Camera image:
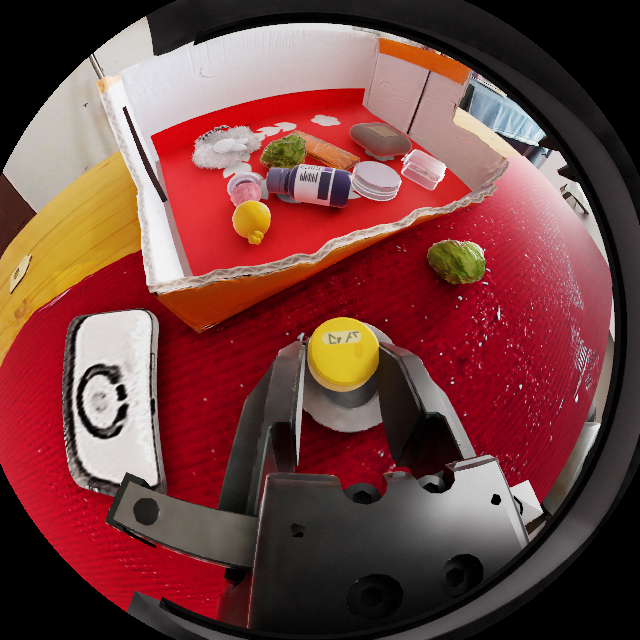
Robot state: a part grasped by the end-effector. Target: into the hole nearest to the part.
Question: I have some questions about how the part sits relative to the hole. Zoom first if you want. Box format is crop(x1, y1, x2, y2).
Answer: crop(240, 260, 420, 440)
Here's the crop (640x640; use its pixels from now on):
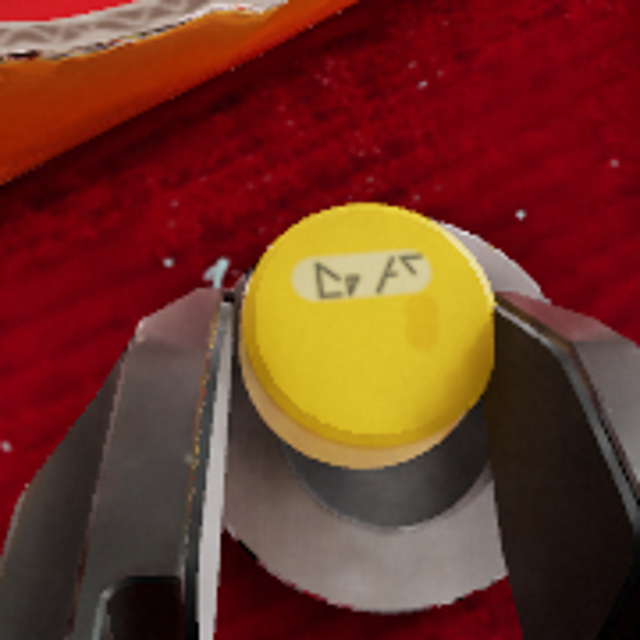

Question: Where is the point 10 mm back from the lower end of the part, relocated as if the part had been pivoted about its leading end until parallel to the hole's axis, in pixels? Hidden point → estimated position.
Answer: [376, 332]

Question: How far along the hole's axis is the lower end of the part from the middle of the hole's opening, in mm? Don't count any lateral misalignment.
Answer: Can't tell exactly when looking along the axis: probably 0 to 11 mm. A look from the side would help.

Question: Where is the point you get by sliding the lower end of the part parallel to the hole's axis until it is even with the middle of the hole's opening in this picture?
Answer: [357, 353]

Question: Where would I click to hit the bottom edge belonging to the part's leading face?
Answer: [365, 468]

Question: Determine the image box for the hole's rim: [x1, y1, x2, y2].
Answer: [275, 289, 513, 530]

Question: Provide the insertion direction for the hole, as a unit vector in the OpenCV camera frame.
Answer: [-0.09, 0.34, 0.94]

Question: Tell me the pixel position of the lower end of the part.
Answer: [361, 348]

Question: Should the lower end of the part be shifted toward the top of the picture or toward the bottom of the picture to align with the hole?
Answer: down

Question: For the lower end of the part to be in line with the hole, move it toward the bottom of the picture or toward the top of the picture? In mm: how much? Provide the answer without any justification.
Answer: down, 7.3 mm

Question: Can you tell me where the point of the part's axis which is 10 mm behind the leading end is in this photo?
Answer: [371, 323]

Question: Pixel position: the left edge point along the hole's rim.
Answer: [274, 407]

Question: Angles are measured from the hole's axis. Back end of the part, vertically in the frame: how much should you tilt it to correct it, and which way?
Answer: 7°, down

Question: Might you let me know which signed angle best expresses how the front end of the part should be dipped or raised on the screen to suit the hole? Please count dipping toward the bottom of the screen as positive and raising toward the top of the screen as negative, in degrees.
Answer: -7°

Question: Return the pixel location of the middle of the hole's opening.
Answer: [397, 407]
